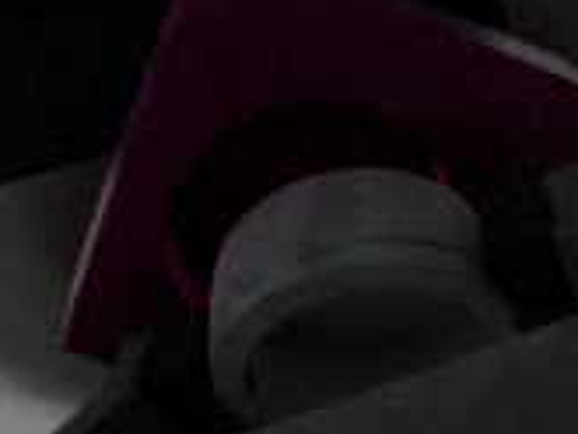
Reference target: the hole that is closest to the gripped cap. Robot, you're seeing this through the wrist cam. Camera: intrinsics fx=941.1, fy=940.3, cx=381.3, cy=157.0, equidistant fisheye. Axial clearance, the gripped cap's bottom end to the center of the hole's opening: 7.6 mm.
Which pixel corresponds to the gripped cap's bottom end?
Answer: (351,262)
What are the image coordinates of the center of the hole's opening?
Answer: (314,239)
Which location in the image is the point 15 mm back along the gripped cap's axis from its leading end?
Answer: (366,346)
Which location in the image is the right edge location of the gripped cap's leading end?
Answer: (482,232)
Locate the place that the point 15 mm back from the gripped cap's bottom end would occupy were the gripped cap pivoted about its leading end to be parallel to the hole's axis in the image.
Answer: (370,317)
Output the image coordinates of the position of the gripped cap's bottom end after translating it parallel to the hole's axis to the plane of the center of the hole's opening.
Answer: (343,238)
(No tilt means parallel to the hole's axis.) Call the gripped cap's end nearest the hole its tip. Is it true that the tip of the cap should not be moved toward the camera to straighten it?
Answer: Yes
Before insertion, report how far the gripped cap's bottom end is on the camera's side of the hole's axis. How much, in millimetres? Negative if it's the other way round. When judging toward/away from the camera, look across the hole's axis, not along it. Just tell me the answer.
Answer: -1.2
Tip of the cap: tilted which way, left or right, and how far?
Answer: 6° to the right
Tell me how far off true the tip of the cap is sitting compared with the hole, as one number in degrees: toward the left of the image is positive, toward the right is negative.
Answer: -6°
